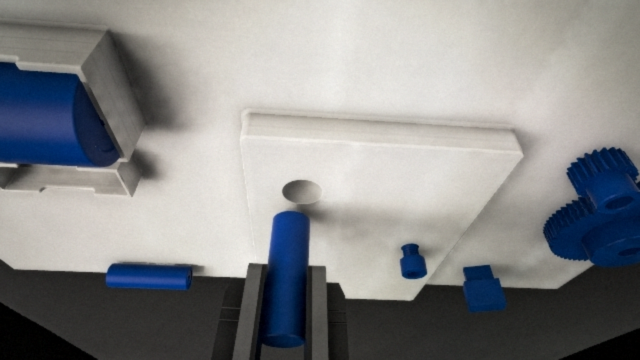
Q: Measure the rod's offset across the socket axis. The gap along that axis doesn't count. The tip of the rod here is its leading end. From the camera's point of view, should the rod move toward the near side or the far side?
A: Toward the near side.
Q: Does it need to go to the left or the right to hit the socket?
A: right
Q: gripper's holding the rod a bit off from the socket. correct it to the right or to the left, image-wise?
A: to the right
